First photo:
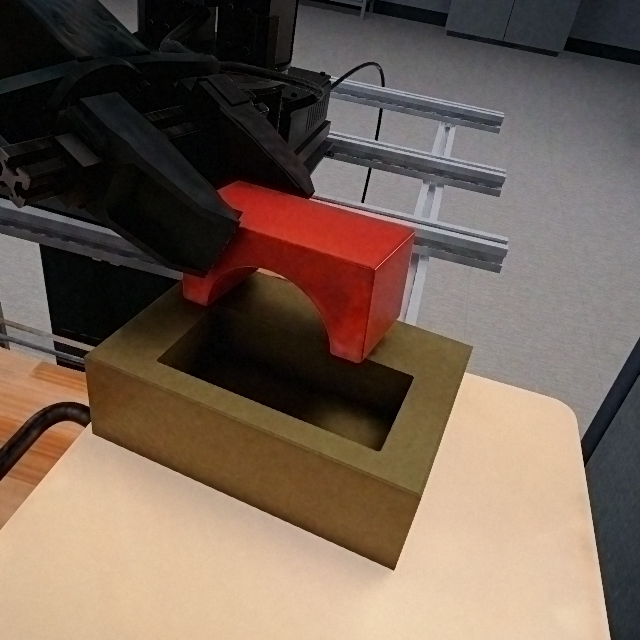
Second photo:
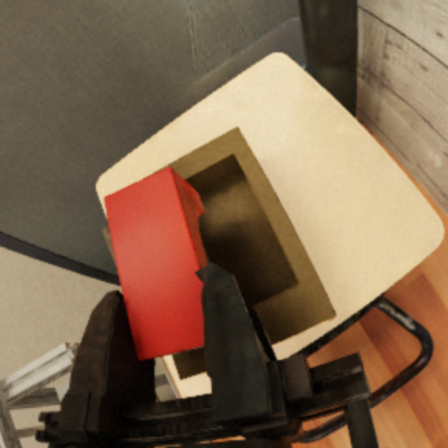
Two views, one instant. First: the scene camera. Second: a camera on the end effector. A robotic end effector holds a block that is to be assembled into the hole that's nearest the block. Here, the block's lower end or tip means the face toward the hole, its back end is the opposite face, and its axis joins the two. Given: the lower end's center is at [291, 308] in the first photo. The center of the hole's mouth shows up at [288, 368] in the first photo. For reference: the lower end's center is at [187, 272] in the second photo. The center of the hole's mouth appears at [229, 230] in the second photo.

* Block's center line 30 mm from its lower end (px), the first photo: [296, 217]
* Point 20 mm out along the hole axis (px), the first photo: [297, 310]
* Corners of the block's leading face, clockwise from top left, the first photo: [182, 298], [236, 263], [400, 318], [360, 366]
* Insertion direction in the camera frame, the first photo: [-0.14, 0.81, 0.58]
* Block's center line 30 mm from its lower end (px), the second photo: [154, 261]
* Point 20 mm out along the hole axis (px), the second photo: [214, 214]
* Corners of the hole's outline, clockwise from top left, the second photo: [171, 187], [233, 153], [299, 283], [222, 319]
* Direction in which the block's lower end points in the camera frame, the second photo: [0.38, 0.28, 0.88]
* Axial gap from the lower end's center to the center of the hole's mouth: 4 mm
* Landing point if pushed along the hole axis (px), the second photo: [191, 274]
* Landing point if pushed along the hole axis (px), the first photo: [289, 318]
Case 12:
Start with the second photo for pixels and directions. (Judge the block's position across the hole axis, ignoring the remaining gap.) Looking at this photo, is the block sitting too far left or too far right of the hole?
It's sitting too far left.
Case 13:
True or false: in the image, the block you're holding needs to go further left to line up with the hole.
False
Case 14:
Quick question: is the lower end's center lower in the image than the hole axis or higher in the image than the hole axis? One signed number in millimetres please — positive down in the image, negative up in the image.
17
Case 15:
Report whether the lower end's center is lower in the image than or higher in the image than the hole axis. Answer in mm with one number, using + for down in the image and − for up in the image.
17
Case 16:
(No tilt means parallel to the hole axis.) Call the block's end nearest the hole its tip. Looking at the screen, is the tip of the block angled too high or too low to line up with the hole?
Too high
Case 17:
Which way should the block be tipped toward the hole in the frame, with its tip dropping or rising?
dropping
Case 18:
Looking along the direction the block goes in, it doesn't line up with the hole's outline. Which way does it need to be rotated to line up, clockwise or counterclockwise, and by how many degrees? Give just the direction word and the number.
counterclockwise 6
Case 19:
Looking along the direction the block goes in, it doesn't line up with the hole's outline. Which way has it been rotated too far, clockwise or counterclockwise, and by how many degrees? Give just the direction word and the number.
clockwise 6
